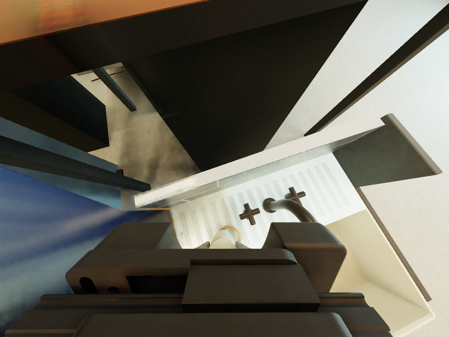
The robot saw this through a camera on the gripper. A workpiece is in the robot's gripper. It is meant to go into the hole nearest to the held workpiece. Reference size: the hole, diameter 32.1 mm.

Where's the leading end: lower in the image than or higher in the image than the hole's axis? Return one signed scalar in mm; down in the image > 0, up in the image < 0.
-1
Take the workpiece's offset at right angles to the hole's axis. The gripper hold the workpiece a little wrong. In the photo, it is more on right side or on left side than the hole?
Left side
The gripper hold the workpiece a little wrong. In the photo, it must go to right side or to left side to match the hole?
Right side
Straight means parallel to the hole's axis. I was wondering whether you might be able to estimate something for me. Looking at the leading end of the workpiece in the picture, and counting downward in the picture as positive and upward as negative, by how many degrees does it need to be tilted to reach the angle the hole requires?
-3°
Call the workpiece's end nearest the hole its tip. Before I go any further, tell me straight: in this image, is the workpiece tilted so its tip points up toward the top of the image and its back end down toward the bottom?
No
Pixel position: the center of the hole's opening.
(228, 240)
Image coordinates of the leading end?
(222, 240)
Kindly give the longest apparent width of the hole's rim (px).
23
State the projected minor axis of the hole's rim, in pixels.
20
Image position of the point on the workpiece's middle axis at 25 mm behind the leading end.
(222, 243)
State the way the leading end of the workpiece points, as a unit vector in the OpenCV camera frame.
[-0.01, 0.35, 0.94]
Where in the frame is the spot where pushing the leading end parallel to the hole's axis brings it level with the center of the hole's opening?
(222, 239)
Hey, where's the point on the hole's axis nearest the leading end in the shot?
(229, 240)
